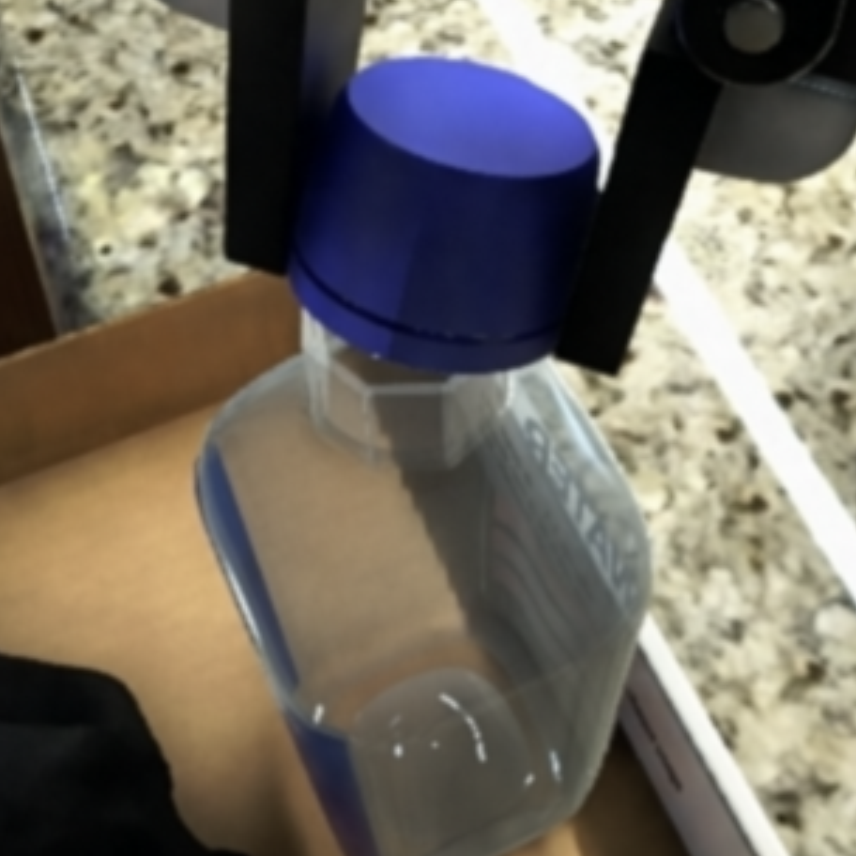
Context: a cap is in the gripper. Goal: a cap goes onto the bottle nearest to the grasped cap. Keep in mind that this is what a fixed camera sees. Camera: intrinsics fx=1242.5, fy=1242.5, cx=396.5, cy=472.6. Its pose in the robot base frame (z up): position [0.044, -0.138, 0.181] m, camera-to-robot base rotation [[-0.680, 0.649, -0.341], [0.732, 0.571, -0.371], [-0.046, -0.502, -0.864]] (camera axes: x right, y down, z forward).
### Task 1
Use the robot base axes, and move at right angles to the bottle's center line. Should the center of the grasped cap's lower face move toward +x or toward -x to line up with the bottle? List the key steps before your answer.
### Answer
Move to the right ≈ -2.9 mm, along [-0.70, 0.71, 0.00]
Move further from the camera ≈ 4.9 mm, along [-0.71, -0.70, 0.00]
x: -2.9 × -0.7 + 4.9 × -0.71 = -1.4 mm
=> -x
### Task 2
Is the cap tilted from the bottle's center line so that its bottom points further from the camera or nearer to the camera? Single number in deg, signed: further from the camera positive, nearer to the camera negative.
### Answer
-18
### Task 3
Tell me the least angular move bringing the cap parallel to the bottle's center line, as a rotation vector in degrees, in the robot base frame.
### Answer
[-3, 23, 0]
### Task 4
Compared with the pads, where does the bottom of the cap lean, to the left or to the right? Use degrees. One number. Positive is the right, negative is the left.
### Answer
-1
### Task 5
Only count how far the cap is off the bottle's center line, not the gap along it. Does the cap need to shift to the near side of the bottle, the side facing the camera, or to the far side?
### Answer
far
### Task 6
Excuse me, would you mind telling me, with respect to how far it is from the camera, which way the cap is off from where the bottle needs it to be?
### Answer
Too near the camera
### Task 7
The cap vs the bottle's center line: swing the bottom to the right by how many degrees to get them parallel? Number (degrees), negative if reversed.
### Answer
14
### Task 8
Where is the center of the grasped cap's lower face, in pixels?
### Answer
[430, 293]
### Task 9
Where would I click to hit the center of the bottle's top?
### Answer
[405, 308]
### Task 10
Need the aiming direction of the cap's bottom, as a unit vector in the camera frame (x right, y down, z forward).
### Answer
[-0.19, 0.74, 0.65]
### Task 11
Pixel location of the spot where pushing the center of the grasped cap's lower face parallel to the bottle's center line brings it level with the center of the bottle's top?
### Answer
[431, 340]
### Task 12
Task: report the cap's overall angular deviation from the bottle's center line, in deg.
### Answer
23
